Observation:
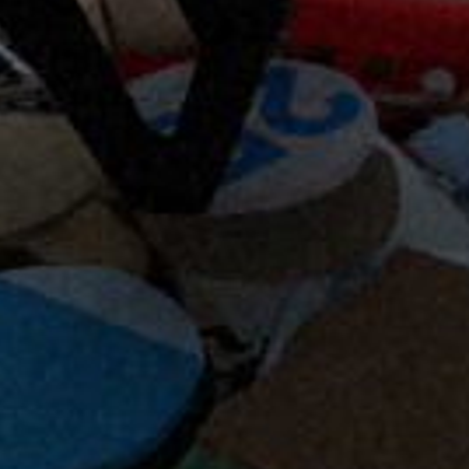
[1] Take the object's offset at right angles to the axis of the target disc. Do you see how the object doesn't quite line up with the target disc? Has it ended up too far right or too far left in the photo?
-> It's ended up too far left.
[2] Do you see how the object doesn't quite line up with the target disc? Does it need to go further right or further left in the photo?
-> It needs to go further right.
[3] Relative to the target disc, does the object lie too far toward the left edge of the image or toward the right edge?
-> It lies too far toward the left edge.
